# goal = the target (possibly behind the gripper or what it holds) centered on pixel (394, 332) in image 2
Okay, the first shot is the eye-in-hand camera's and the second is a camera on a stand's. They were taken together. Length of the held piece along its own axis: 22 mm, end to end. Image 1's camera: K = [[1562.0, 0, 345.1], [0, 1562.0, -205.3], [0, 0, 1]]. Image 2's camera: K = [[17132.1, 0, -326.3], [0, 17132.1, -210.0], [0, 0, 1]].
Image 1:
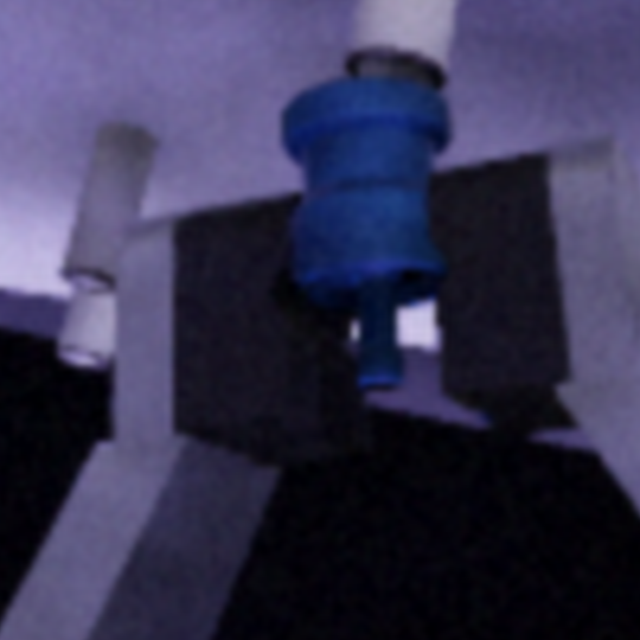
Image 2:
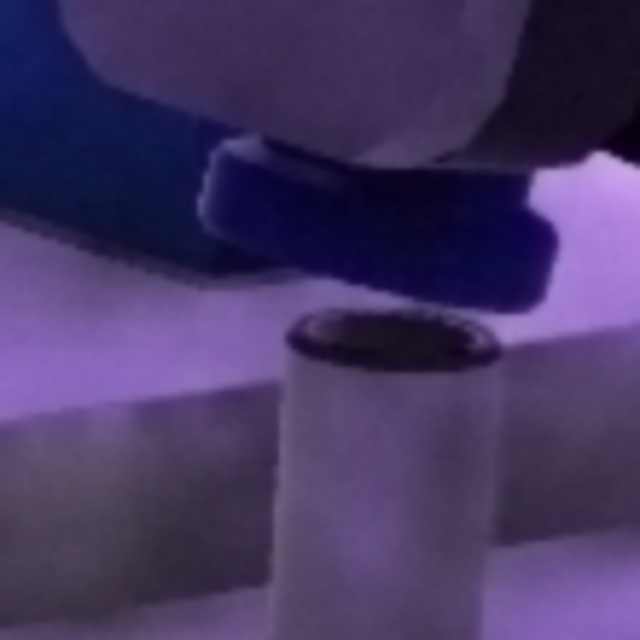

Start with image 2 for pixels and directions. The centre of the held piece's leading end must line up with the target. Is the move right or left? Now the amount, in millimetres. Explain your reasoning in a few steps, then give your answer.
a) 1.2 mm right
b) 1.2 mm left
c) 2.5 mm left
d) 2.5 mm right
Leading end at (368, 268), target at (394, 332)
Gap along the axis ≈ 2.9 mm
Pushed straight on, it lands at (363, 340)
Its miss has a component of 30.7 px left
Scale that way ≈ 26.02 px/mm
Offset = 30.7 / 26.02 = 1.2 mm
Answer: a
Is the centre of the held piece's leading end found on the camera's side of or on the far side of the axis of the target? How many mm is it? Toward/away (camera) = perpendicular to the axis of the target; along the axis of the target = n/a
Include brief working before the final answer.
Image 2: leading end at (368, 268), target at (394, 332)
Image 1: leading end at (365, 108), target at (394, 76)
Let g be the gap along the axis, d the offset away from image 2's camera, and s the offset to the right in image 2
s ≈ -1.2 mm
In image 2 it looks 2.4 mm out along the axis: 0.97 g + 0.24 d = 2.4
In image 1 it looks 2.9 mm out along the axis: 0.91 g - 0.34 d + 0.23 s = 2.9
Solving: g = 2.9 mm, d = -1.6 mm
Answer: camera's side, 1.6 mm
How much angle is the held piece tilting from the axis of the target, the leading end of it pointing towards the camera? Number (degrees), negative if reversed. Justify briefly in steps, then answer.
If it were straight, the held piece would be seen about 76° from end-on
It's seen about 83° from end-on
Its rear end leans 83 - 76 = 7° away from the camera, so its leading end points towards the camera
Answer: 7
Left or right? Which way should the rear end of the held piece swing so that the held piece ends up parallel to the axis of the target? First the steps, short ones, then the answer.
Leading end at (368, 268)
10 mm back along its center line: (432, 16)
If it were straight, that would be at (385, 14)
The difference has a component of 47.6 px right
At about 26.14 px/mm, that's 47.6 / 26.14 = 1.8 mm
Its rear end leans asin(1.8 / 10) = 10° that way, so its leading end points left
Answer: left
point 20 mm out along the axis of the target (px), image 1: (355, 319)
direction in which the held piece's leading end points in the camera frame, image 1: [-0.05, -0.83, 0.55]
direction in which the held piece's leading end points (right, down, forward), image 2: [-0.24, 0.96, 0.10]
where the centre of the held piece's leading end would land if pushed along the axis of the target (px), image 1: (370, 75)
